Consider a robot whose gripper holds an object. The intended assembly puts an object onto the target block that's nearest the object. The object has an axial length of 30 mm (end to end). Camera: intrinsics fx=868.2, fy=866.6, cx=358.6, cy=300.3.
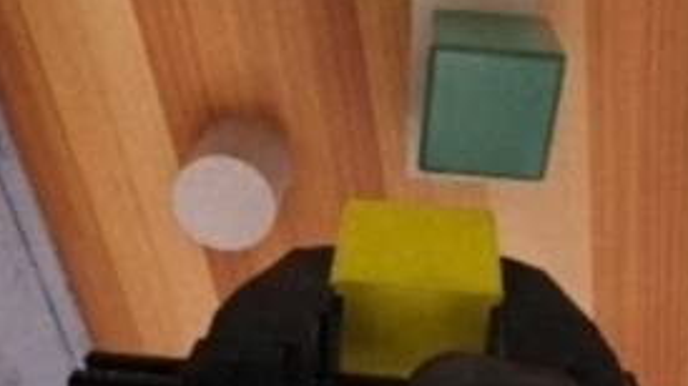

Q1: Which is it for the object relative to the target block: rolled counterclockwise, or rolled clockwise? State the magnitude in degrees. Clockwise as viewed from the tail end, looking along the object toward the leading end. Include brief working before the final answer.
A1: Across its leading end, its midline runs from (343, 258) to (486, 270)
Matched to the target block, that would run from (343, 258) to (486, 270)
So it's rolled about 0°
So: 0°

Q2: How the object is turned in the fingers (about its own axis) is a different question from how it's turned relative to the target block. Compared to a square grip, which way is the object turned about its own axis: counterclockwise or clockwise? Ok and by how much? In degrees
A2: 1° clockwise

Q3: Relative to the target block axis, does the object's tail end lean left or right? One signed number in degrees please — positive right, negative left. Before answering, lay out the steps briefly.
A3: Leading end at (414, 264)
30 mm back along its center line: (409, 353)
If it were straight, that would be at (408, 351)
The difference has a component of 0.6 px right
At about 5.86 px/mm, that's 0.6 / 5.86 = 0.1 mm
Its tail end leans asin(0.1 / 30) = 0° that way
So: 0

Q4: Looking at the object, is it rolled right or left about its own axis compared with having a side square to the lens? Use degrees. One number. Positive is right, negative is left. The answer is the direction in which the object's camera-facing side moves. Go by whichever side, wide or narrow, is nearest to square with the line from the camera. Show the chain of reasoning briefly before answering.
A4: Across its leading end, its midline runs from (343, 258) to (486, 270)
Square to the camera, that would run from (343, 260) to (487, 268)
So it's rolled about 2° right
So: 2

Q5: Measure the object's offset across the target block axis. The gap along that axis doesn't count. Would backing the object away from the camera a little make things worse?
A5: Yes

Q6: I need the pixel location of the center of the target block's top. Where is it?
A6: (489, 117)

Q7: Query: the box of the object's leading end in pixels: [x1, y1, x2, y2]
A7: [340, 195, 496, 327]

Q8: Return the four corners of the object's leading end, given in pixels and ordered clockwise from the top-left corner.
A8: (346, 195), (496, 208), (478, 327), (340, 315)

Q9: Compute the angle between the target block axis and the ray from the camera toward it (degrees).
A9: 20

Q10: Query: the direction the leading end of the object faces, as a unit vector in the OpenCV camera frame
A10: [0.08, -0.55, 0.83]

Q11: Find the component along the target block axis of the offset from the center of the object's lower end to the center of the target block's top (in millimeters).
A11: 25.5

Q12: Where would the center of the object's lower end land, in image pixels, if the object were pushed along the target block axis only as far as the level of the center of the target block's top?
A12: (418, 207)
